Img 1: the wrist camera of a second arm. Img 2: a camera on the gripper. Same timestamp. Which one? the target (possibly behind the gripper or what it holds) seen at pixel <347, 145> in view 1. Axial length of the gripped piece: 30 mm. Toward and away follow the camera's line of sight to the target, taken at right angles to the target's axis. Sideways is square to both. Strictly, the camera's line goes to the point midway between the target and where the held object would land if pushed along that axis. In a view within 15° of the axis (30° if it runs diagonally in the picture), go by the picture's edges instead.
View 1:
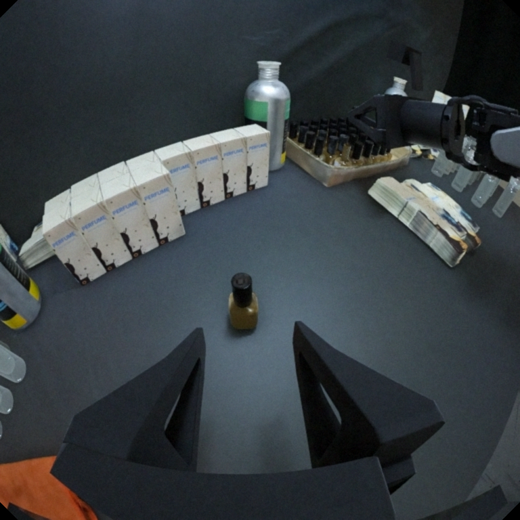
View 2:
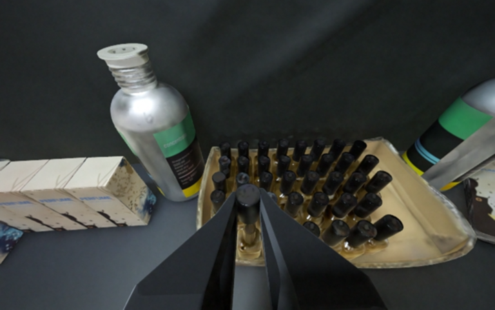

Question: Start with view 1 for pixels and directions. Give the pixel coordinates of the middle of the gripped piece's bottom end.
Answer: (354, 124)
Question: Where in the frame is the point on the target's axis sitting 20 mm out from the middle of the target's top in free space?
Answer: (350, 134)
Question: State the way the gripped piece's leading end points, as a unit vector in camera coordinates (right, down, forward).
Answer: [-0.01, 0.60, 0.80]
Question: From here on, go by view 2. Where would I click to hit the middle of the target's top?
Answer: (249, 228)
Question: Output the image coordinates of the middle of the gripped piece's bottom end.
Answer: (249, 214)
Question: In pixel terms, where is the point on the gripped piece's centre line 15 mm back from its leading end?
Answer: (248, 204)
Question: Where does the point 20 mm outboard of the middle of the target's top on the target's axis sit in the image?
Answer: (249, 219)
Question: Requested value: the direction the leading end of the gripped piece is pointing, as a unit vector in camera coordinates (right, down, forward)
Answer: [0.03, 0.67, 0.74]
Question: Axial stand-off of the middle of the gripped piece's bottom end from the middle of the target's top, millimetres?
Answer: 39 mm
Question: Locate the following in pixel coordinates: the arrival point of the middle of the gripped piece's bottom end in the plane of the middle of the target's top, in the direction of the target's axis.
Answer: (248, 233)
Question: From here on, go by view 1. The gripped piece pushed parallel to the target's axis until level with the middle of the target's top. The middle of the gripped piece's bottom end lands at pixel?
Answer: (349, 146)
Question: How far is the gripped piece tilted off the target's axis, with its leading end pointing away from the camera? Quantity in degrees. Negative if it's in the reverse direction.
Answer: 2
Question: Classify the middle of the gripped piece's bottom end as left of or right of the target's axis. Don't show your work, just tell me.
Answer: right
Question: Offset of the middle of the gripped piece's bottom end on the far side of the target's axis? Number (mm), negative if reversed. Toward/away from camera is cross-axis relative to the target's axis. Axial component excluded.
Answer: -3
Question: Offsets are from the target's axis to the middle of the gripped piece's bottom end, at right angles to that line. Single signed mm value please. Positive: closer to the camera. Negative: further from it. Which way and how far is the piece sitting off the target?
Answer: 3
